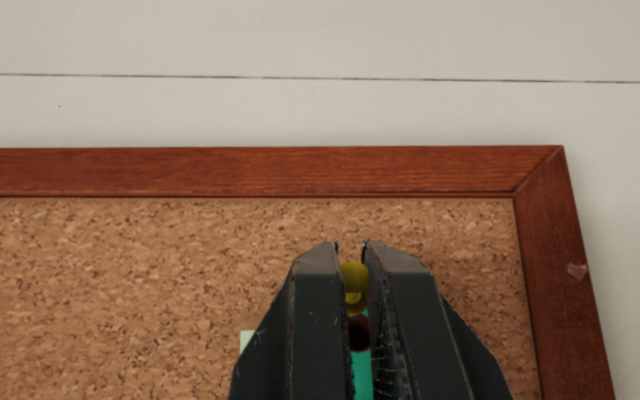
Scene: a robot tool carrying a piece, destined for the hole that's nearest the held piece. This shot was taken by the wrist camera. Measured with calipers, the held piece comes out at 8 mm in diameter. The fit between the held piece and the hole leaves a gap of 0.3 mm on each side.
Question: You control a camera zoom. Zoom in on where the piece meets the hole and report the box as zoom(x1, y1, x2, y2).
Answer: zoom(280, 250, 410, 380)
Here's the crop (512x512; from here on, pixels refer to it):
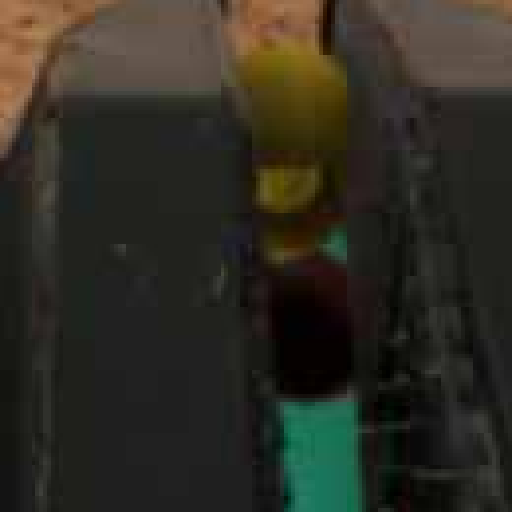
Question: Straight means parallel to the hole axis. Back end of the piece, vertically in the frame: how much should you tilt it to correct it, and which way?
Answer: 10°, down
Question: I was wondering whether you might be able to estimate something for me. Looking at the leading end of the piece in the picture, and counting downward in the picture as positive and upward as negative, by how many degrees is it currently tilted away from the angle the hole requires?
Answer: +10°
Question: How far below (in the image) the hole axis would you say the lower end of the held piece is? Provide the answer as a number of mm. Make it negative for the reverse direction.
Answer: -3
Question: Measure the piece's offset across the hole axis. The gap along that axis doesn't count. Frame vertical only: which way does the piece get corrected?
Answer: Toward the bottom
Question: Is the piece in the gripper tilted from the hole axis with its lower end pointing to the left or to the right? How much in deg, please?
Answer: left, 1°
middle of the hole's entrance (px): (303, 326)
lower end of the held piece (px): (280, 264)
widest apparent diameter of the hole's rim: 140 px
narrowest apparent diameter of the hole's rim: 135 px
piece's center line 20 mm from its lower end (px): (285, 129)
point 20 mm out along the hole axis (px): (311, 266)
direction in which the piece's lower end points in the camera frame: [0.04, 0.56, 0.83]
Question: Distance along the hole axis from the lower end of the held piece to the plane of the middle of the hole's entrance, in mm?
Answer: Can't tell exactly when looking along the axis: roughly 0 to 13 mm. A look from the side would settle it.
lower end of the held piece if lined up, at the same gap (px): (305, 312)
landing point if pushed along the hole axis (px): (279, 280)
